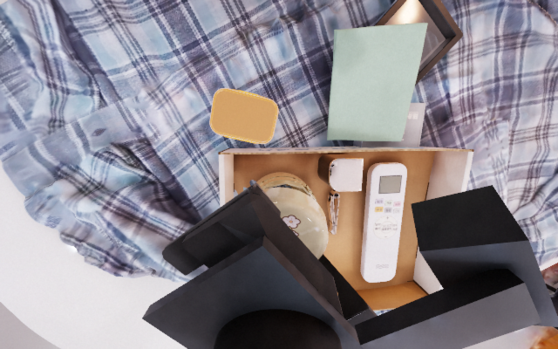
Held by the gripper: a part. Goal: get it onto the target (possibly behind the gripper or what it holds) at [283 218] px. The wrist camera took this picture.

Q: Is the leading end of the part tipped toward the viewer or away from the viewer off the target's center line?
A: Toward
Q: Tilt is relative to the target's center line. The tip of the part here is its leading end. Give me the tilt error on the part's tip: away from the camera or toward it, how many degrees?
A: Toward the camera, 11.7°
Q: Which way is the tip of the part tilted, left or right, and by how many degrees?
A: Right, 13.5 degrees
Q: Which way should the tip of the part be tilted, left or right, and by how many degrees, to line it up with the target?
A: Left, 13.5 degrees
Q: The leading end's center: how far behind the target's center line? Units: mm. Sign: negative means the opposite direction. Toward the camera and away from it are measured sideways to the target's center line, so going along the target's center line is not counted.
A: -3.1
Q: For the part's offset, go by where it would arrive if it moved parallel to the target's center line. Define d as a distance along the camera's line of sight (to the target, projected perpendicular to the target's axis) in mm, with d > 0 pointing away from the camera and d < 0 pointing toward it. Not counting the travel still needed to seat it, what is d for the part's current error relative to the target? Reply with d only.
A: -3.1
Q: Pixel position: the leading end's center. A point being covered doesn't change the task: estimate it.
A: [281, 225]
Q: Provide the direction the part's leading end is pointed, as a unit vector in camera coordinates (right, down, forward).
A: [0.10, -0.45, 0.89]
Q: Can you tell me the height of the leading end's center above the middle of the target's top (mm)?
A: 18.9 mm
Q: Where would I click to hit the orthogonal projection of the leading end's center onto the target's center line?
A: [286, 227]
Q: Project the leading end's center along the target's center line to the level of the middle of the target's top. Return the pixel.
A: [279, 216]
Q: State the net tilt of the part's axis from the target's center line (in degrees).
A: 17.8°
